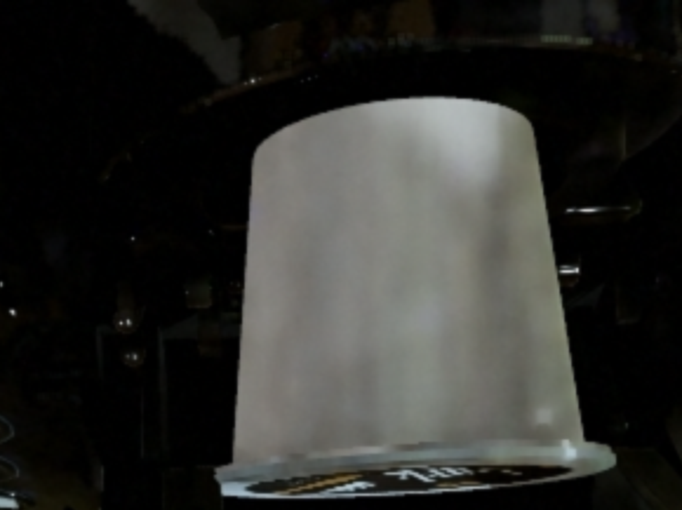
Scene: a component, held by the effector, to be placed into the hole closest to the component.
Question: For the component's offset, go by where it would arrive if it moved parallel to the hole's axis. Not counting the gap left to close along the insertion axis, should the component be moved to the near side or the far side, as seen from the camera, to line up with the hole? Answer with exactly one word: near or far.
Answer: far
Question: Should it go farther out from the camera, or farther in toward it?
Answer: Farther out from the camera, 30 mm.
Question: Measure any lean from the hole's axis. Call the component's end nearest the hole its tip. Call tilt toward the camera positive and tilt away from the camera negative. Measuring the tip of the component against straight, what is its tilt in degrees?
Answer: +3°
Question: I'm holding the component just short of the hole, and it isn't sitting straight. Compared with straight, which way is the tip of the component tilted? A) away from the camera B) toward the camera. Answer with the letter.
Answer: B
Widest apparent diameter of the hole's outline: 312 px
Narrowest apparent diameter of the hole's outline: 107 px
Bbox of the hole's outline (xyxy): [255, 132, 565, 245]
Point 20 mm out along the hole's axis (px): (414, 323)
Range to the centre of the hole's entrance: 20.4 cm
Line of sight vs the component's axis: 72°
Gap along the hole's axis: 4 mm
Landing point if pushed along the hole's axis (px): (388, 119)
